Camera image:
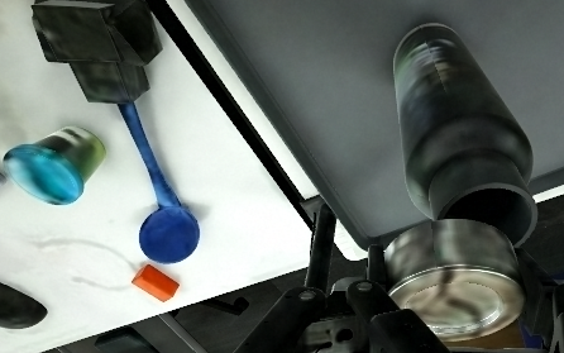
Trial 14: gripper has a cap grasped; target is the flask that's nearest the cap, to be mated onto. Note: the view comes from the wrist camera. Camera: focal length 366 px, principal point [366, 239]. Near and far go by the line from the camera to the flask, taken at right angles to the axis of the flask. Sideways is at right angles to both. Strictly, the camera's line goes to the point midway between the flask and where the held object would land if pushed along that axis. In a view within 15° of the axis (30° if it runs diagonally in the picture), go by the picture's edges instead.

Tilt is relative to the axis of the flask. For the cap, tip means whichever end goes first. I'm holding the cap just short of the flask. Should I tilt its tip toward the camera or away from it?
Away from the camera.
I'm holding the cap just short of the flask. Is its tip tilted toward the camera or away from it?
Toward the camera.
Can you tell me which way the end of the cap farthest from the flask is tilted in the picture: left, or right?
Left
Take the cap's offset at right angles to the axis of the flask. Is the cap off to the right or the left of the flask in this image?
The left
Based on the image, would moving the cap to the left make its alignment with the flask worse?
Yes
